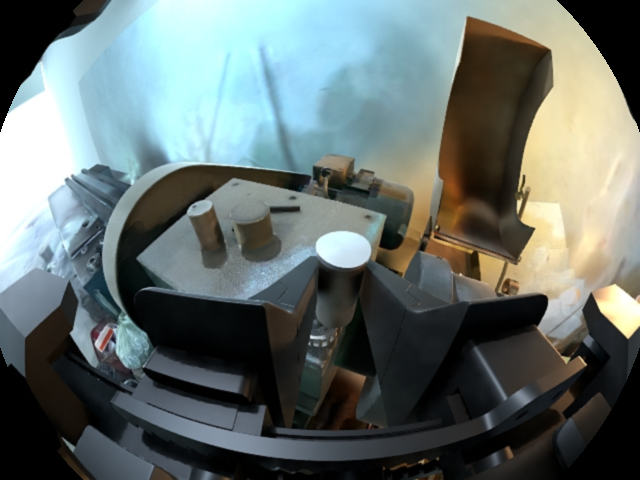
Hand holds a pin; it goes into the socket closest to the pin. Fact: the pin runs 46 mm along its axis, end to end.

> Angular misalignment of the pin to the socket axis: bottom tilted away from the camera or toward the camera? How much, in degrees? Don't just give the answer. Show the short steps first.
If it were straight, the pin would be seen about 29° from end-on
It's seen about 34° from end-on
Its upper end leans 34 - 29 = 5° away from the camera, so its bottom points toward the camera
Answer: toward, 5°

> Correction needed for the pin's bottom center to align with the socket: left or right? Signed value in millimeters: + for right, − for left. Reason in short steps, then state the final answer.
Bottom at x=334, y=312, socket at x=317, y=320
Gap along the axis ≈ 12.2 mm
Pushed straight in, it lands at x=333, y=322
Its miss has a component of 16.4 px right
Scale that way ≈ 1.76 px/mm
Offset = 16.4 / 1.76 = 9.3 mm
Answer: -9.3

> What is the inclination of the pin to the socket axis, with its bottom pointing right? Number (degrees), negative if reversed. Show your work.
Bottom at x=334, y=312
30 mm back along its center line: x=340, y=274
If it were straight, that would be at x=338, y=278
The difference has a component of 1.4 px right
At about 2.33 px/mm, that's 1.4 / 2.33 = 0.6 mm
Its upper end leans asin(0.6 / 30) = 1° that way, so its bottom points left
Answer: -1
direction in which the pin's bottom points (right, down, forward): [-0.03, 0.78, 0.63]
